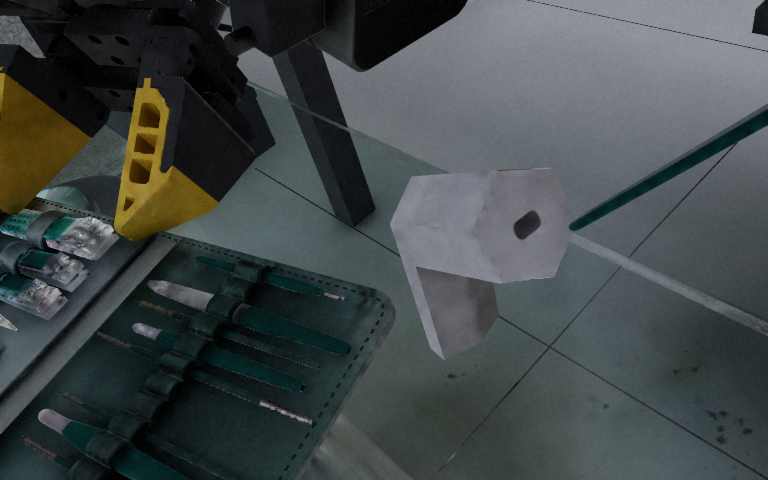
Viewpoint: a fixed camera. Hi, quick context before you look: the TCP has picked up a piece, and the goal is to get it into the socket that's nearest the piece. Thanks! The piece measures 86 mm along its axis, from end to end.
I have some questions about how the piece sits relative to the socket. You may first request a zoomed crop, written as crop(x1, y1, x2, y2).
crop(460, 140, 680, 360)
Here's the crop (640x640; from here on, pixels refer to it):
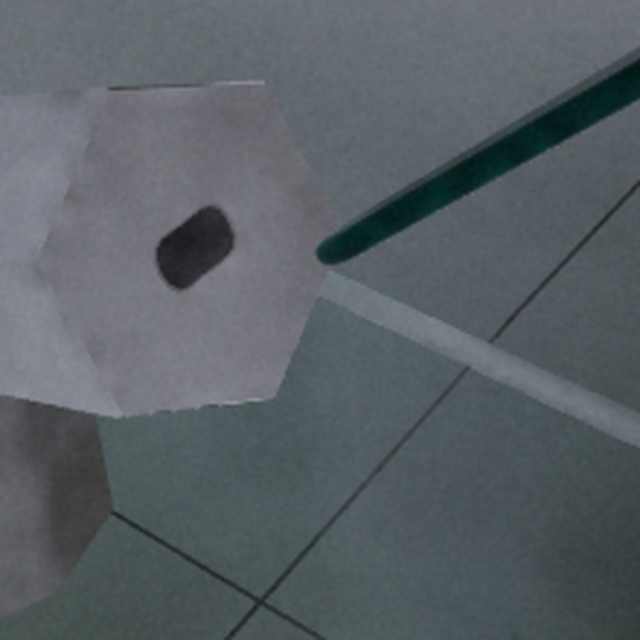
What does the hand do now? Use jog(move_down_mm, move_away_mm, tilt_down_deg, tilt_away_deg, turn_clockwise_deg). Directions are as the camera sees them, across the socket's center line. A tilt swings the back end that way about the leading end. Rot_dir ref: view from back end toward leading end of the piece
jog(0.1, -0.2, 24, 0, 0)
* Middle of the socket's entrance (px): [195, 247]
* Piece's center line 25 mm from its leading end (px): [603, 93]
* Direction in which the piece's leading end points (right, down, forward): [-0.39, 0.35, 0.85]
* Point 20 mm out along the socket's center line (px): [378, 257]
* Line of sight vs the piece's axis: 45 degrees
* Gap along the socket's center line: 14.6 mm
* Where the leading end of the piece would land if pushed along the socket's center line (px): [197, 246]
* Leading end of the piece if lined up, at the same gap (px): [323, 254]
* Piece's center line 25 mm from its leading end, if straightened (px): [620, 270]
